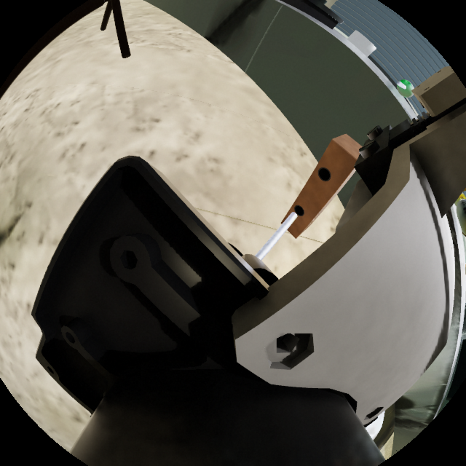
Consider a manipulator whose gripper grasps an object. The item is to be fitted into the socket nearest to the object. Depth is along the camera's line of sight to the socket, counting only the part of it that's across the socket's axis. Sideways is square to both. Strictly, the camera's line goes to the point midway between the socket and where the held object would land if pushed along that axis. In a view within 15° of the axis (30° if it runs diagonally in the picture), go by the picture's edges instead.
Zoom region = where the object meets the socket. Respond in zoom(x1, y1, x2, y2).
zoom(250, 170, 350, 270)
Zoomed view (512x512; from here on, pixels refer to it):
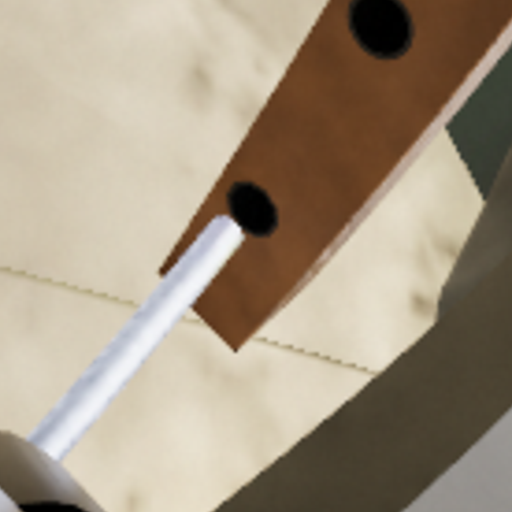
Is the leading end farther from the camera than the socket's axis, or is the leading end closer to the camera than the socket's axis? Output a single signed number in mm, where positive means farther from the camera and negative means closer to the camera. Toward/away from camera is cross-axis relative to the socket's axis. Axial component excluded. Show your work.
Leading end at (228, 229), socket at (252, 209)
Gap along the axis ≈ 8.8 mm
Pushed straight in, it lands at (257, 206)
Its miss has a component of 6.1 px closer to the camera
Scale that way ≈ 4.0 px/mm
Offset = 6.1 / 4.0 = 1.5 mm
Answer: -1.5
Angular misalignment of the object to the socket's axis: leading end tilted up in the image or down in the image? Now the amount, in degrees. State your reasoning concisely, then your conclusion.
Leading end at (228, 229)
50 mm back along its center line: (49, 444)
If it were straight, that would be at (16, 395)
The difference has a component of 59.0 px down in the image
At about 7.12 px/mm, that's 59.0 / 7.12 = 8.3 mm
Its tail end leans asin(8.3 / 50) = 10° that way, so its leading end points up in the image
Answer: Up, 10°
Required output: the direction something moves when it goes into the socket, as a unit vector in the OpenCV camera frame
[0.76, -0.51, 0.41]
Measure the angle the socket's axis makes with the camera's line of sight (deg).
46°
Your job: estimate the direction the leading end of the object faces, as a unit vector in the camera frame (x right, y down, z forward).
[0.66, -0.65, 0.38]
